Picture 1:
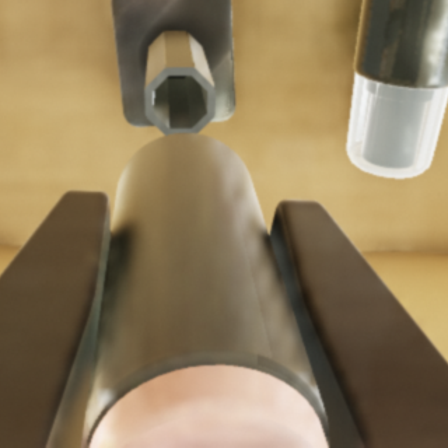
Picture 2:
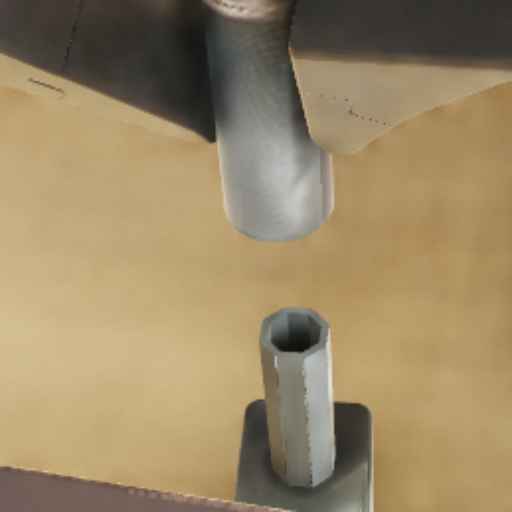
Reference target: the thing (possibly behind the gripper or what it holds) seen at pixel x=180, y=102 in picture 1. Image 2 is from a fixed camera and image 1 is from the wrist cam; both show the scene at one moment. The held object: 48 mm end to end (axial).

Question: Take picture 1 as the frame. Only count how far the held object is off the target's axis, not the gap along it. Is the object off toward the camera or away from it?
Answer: away
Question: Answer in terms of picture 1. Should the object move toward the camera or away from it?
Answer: toward
